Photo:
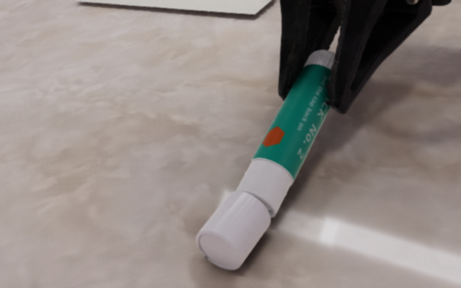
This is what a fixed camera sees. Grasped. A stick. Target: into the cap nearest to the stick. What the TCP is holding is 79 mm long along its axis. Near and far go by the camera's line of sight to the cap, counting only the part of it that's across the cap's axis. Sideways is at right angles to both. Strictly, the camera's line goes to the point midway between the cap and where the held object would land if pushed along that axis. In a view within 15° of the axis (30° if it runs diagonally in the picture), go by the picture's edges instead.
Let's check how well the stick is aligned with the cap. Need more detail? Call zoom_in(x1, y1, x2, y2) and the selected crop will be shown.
zoom_in(150, 60, 350, 260)
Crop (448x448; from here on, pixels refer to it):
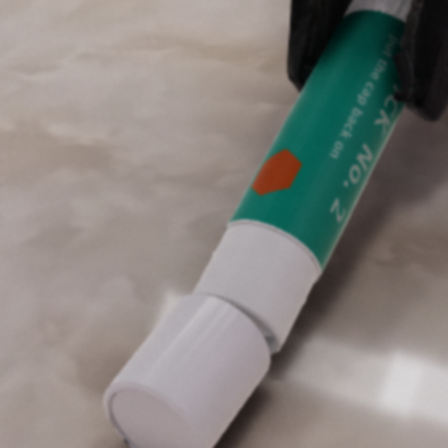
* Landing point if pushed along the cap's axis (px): (223, 340)
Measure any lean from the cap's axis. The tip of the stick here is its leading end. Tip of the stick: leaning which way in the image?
Right
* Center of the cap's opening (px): (219, 338)
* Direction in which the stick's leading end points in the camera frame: [-0.45, 0.76, -0.47]
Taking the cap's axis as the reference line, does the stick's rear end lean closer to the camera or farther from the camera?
Closer
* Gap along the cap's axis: 3.7 mm
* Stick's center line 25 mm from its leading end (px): (292, 214)
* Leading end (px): (233, 326)
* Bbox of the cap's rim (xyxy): [173, 296, 267, 379]
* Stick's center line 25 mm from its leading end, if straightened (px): (298, 239)
